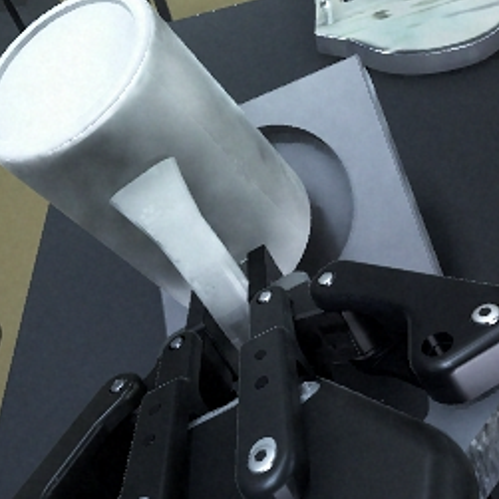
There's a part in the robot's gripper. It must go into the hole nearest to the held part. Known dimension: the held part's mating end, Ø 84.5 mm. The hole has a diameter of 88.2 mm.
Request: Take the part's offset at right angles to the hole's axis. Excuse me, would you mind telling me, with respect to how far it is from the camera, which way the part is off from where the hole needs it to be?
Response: Too far from the camera
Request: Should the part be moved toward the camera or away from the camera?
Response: toward the camera
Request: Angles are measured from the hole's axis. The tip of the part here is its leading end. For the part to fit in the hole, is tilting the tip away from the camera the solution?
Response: Yes
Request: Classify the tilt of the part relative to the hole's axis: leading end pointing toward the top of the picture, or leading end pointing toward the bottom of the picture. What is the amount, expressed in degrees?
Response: down, 12.2°
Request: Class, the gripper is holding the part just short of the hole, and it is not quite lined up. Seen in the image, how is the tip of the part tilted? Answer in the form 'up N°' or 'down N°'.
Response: down 12.2°
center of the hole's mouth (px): (265, 207)
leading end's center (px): (228, 227)
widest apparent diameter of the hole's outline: 177 px
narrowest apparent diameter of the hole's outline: 161 px
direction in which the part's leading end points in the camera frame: [0.44, 0.52, 0.73]
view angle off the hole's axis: 26.3°
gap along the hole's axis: 10 mm
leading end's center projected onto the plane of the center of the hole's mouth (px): (238, 231)
